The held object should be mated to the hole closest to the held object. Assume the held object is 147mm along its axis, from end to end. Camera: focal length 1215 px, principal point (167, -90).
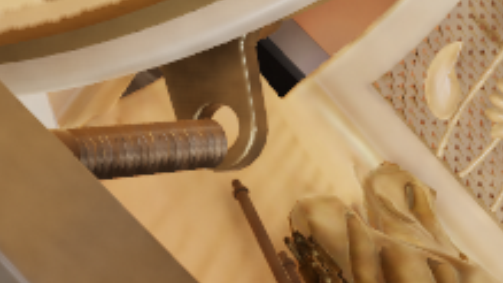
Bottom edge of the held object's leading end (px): (213, 167)
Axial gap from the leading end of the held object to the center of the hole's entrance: 12.0 mm

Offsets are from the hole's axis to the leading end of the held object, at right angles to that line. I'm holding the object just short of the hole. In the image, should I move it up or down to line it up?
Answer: up

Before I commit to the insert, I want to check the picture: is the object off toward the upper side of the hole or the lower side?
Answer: It's off toward the lower side in the picture.
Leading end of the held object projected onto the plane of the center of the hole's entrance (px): (254, 145)

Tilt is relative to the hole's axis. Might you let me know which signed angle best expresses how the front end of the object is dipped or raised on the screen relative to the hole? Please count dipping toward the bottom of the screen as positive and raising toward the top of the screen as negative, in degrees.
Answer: -6°

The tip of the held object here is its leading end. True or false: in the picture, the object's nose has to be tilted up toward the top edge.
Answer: False
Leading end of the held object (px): (213, 142)
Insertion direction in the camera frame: [0.51, 0.19, 0.84]

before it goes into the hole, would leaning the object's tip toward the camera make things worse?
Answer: yes

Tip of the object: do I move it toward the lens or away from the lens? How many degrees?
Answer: Away from the lens, 13°
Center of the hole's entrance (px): (216, 127)
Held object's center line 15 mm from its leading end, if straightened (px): (153, 139)
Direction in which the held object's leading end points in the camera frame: [0.70, 0.08, 0.71]

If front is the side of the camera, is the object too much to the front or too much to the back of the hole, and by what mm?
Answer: Too much to the front, 6.1 mm.
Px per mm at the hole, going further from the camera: 6.2
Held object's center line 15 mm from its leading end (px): (130, 150)
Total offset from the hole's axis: 6.5 mm
